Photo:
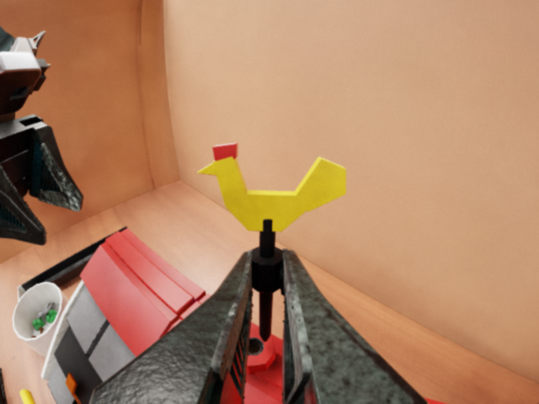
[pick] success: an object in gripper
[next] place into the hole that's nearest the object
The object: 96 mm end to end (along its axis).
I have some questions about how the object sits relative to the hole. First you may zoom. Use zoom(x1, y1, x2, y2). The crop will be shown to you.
zoom(210, 270, 310, 370)
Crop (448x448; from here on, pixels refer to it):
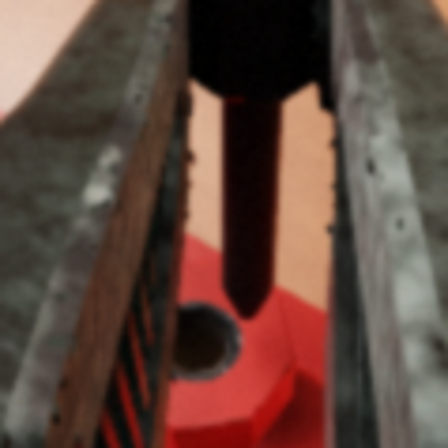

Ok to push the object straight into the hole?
No. Swing the object's rear end 14° to the near side, pivoting on its bottom. Move the object 6.2 mm left and 1.9 mm to the near side. Then push it straight in.
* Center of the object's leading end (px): (247, 313)
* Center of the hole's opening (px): (195, 341)
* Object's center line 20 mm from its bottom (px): (249, 200)
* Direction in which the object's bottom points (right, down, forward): [-0.03, 0.95, 0.32]
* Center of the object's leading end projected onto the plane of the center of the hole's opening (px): (247, 325)
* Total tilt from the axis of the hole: 14°
